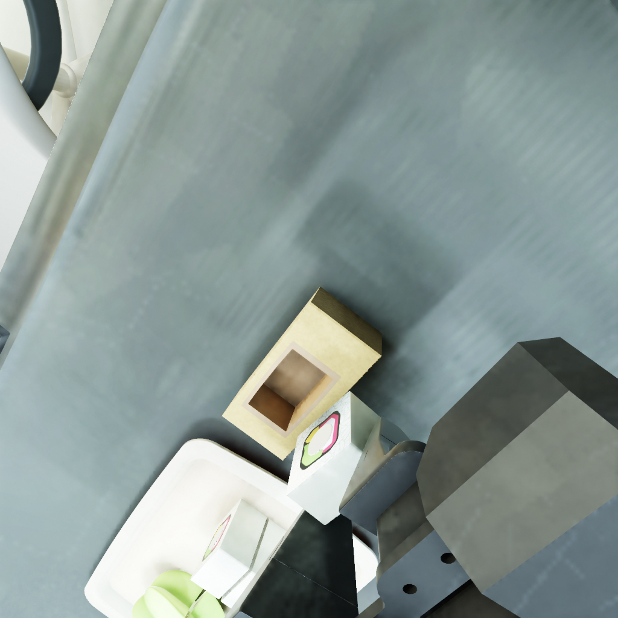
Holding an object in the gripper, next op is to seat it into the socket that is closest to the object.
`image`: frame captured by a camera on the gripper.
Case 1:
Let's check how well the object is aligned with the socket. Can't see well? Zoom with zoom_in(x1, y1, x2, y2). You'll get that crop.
zoom_in(170, 250, 510, 590)
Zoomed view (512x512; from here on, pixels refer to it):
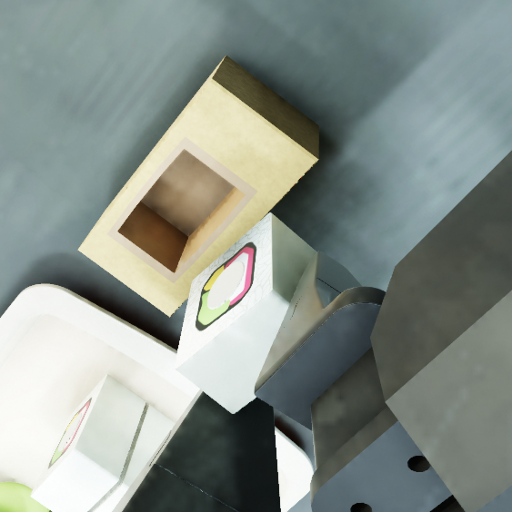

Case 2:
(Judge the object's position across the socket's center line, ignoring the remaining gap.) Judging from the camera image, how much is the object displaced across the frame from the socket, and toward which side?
28.6 mm toward the right

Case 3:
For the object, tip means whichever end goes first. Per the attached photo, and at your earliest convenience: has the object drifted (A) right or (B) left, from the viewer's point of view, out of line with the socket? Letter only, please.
A

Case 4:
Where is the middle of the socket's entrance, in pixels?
x=179, y=213

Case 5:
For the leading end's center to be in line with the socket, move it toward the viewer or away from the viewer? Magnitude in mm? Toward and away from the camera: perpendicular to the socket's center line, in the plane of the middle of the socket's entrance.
toward, 8.0 mm

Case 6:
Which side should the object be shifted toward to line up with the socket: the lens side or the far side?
the lens side

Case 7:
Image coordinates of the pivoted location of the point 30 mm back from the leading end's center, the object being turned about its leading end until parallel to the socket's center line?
x=242, y=334

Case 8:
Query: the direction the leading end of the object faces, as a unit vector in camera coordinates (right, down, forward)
[0.10, -0.32, 0.94]

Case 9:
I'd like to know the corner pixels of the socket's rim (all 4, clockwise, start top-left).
x=183, y=147, x=246, y=195, x=175, y=274, x=116, y=230

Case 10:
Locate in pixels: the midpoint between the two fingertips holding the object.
x=287, y=301

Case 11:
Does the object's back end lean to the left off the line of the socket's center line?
no

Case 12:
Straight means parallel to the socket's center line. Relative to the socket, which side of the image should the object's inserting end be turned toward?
Right

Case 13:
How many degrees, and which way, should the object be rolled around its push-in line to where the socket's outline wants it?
6° counterclockwise.

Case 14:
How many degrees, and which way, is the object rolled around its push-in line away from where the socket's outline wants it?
6° clockwise.

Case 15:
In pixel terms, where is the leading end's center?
x=254, y=267

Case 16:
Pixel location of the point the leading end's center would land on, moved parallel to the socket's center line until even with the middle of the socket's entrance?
x=255, y=260

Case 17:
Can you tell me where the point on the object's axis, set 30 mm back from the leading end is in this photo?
x=251, y=335

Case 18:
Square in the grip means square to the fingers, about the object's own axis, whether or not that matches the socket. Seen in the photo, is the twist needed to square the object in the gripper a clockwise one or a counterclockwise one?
It's a counterclockwise twist.

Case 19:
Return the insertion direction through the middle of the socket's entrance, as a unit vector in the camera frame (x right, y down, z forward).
[0.19, -0.31, 0.93]

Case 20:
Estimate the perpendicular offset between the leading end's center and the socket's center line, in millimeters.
29.7 mm
